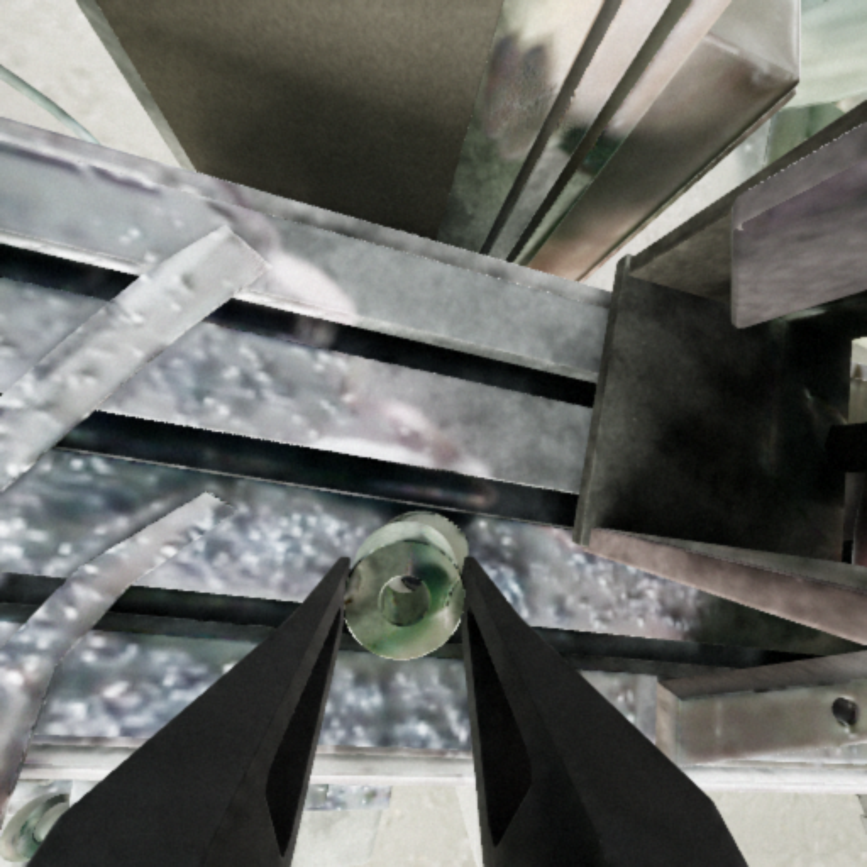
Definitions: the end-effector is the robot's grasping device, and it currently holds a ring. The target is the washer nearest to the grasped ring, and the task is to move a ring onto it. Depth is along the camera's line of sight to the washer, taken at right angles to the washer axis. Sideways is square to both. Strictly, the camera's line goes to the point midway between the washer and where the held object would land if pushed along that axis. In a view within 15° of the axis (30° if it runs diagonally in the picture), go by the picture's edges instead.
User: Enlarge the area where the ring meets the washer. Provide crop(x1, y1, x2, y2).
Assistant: crop(260, 440, 540, 720)
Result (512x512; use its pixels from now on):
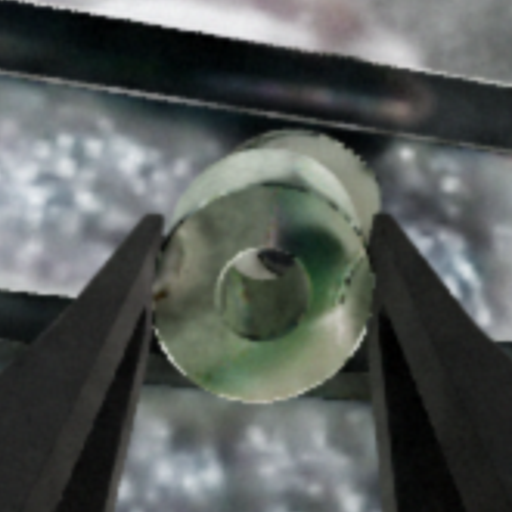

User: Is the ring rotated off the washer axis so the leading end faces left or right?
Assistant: right

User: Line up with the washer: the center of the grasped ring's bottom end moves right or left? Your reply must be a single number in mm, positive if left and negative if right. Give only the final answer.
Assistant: -6.4

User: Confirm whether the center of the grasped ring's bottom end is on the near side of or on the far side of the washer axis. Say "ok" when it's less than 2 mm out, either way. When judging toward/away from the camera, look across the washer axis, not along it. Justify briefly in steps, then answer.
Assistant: Leading end at (264, 241), washer at (295, 236)
Gap along the axis ≈ 8.8 mm
Pushed straight on, it lands at (260, 229)
Its miss has a component of 21.5 px to the near side
Scale that way ≈ 4.45 px/mm
Offset = 21.5 / 4.45 = 4.8 mm
=> near side

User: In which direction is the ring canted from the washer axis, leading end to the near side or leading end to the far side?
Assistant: near side

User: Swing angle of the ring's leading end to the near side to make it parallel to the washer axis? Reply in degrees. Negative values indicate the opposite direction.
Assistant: -6
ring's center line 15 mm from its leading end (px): (264, 277)
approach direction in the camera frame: [-0.18, 0.10, 0.98]
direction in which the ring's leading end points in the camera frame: [-0.08, -0.04, 1.00]
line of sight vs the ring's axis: 25 degrees
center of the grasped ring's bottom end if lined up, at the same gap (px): (301, 248)
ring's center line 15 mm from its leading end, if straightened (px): (272, 265)
